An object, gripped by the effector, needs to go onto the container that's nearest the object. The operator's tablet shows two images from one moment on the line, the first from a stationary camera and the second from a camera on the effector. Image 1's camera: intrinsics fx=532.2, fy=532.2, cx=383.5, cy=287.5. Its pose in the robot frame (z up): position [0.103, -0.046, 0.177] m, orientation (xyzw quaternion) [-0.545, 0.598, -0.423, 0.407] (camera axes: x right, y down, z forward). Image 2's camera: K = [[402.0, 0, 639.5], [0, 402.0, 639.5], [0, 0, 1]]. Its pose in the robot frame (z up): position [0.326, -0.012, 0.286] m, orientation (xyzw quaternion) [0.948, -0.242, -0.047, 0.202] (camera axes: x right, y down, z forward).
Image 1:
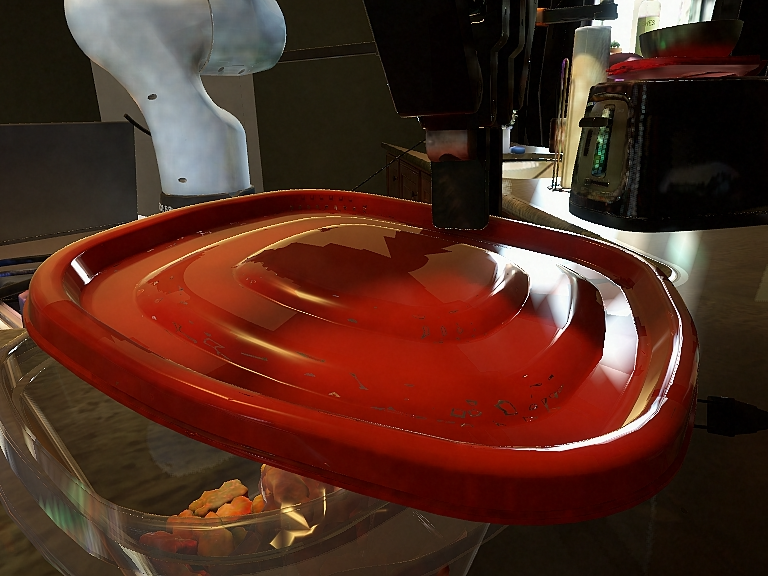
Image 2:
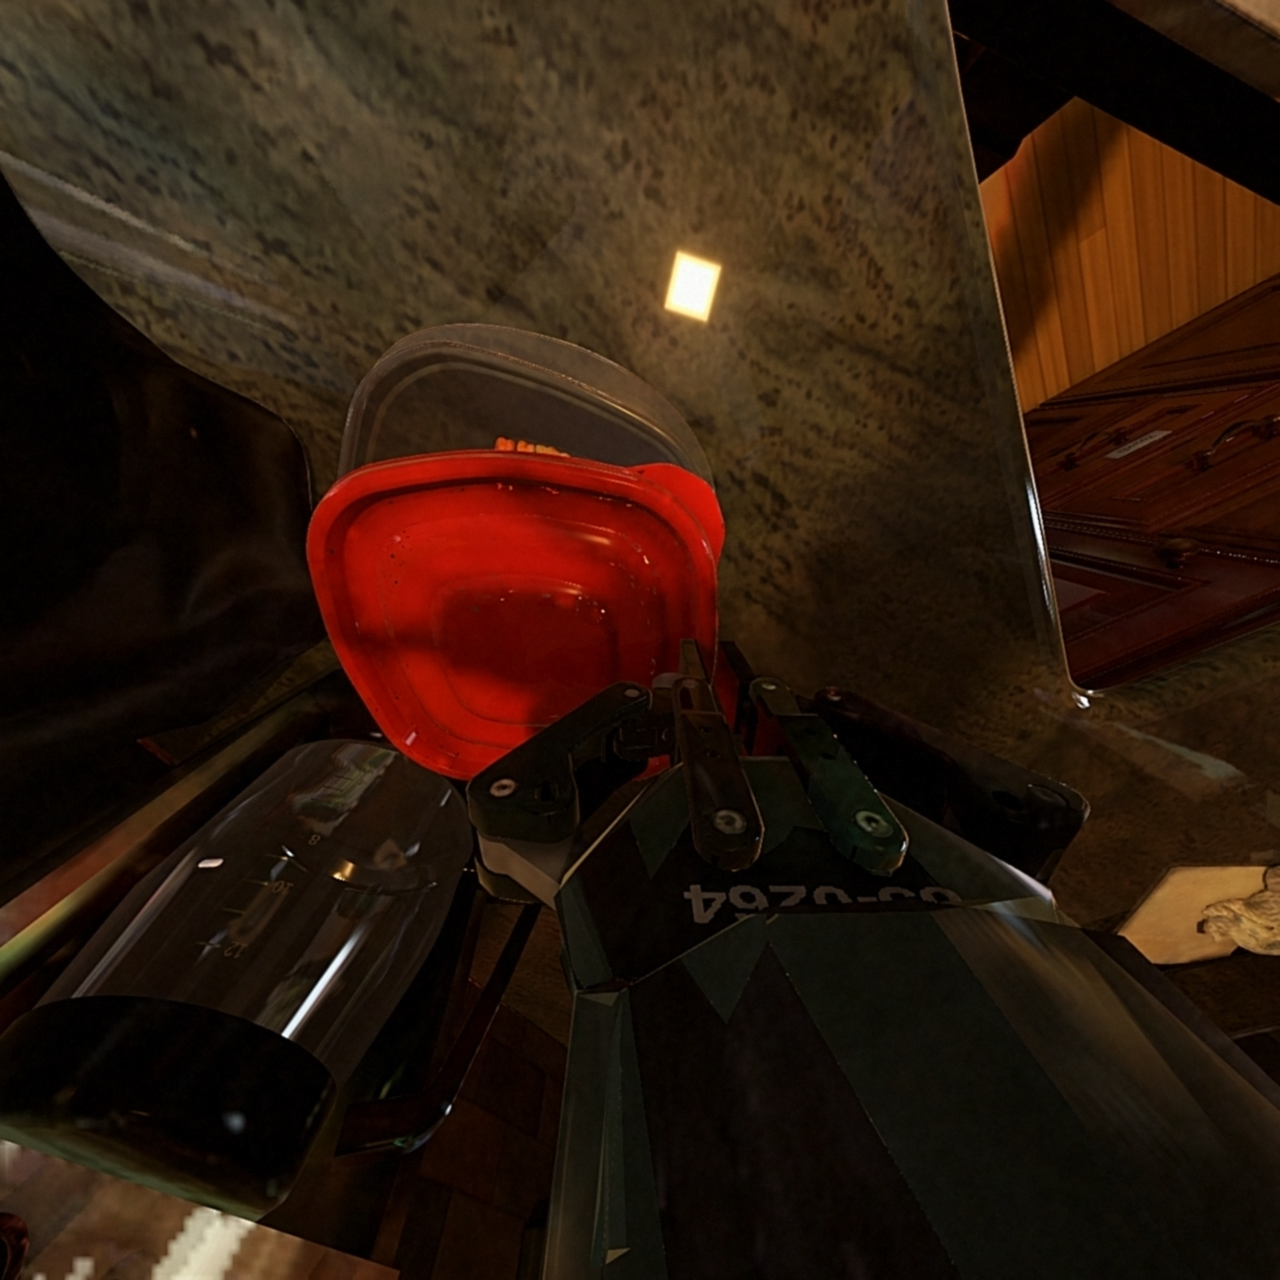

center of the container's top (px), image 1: (288, 326)
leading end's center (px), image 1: (384, 281)
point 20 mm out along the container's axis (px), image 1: (283, 265)
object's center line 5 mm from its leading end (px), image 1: (386, 265)
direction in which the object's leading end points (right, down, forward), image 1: [-0.09, 0.92, 0.38]
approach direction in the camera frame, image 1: [0.03, 0.95, 0.31]
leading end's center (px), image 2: (538, 647)
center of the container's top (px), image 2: (518, 570)
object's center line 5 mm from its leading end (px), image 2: (535, 654)
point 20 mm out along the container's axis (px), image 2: (505, 582)
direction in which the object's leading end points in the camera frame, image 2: [0.01, -0.53, 0.85]
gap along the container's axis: 15.5 mm
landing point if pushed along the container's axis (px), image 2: (545, 633)
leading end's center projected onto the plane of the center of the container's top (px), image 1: (386, 329)

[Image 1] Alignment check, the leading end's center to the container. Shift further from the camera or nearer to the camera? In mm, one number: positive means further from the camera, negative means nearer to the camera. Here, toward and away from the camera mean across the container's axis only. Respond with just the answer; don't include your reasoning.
7.6

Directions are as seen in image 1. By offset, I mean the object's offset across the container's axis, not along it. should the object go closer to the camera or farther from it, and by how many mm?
farther from the camera, 7.6 mm

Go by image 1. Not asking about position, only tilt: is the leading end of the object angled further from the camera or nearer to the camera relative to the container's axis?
further

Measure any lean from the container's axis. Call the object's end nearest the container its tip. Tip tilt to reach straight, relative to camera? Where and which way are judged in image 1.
5° toward the camera.

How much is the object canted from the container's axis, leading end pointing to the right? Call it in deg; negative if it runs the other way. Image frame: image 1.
-6

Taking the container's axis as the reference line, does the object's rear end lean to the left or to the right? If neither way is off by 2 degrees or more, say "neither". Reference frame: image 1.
right

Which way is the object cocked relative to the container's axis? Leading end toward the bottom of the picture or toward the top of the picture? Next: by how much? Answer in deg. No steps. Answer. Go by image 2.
up, 8 degrees

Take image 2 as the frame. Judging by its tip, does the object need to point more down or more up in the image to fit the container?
down
